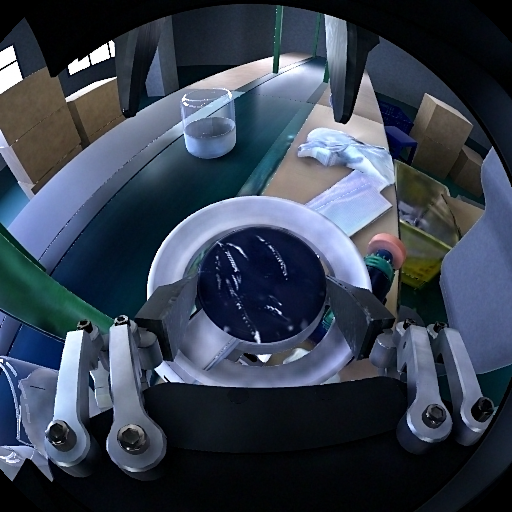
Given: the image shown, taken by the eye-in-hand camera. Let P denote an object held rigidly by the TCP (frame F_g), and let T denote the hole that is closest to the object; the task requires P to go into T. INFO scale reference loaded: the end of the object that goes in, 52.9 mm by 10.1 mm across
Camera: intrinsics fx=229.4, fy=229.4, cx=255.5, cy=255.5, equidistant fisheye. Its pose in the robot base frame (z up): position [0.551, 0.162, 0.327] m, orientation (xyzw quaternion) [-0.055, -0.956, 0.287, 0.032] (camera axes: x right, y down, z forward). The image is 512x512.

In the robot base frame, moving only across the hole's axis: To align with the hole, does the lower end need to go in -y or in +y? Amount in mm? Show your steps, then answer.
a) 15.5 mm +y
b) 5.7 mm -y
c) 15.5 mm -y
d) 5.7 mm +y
Move right ≈ -13.8 mm, along [-0.99, 0.12, 0.00]
Move down in the image ≈ -4.1 mm, along [0.12, 0.99, 0.00]
y: -13.8 × 0.12 + -4.1 × 0.99 = -5.7 mm
Final answer: b

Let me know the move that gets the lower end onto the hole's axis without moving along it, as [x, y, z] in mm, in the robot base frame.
[13.2, -5.8, 0.0]

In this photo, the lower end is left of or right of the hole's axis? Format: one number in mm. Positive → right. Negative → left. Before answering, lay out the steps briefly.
Lower end at [252, 348], hole at [242, 348]
Gap along the axis ≈ 21.5 mm
Pushed straight in, it lands at [251, 351]
Its miss has a component of 9.7 px right
Scale that way ≈ 0.7 px/mm
Offset = 9.7 / 0.7 = 13.9 mm
Final answer: 13.9

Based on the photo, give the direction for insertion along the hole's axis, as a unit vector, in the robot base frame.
[0.00, 0.00, -1.00]

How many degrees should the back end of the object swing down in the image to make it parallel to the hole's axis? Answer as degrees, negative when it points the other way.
1

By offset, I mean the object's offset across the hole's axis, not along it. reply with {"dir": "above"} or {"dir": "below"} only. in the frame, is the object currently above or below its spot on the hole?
{"dir": "below"}

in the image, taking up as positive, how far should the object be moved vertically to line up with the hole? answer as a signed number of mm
+4.1 mm

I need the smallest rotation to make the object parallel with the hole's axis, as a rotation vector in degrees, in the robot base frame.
[-1, 1, 0]

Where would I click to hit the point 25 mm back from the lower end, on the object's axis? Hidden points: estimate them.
[252, 344]

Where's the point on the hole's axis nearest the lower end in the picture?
[241, 345]
